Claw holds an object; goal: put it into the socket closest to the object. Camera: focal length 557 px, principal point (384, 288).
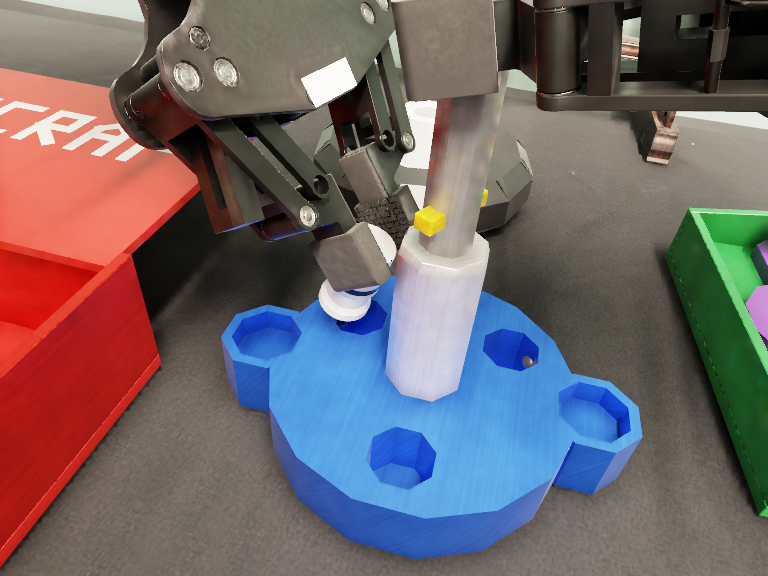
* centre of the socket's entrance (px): (359, 315)
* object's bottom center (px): (342, 302)
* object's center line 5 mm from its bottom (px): (346, 294)
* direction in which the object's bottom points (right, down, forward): [-0.32, 0.62, 0.72]
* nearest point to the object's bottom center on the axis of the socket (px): (360, 305)
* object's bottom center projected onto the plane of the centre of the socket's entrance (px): (342, 312)

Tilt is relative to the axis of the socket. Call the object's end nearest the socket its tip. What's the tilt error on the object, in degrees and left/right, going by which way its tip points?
15° left

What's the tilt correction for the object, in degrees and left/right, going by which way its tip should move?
15° right

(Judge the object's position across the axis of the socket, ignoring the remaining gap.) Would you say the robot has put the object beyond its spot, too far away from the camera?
Yes

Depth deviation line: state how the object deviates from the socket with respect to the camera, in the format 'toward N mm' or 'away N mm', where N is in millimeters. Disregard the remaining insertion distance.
away 0.9 mm

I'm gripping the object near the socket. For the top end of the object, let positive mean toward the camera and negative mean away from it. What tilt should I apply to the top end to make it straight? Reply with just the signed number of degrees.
-9
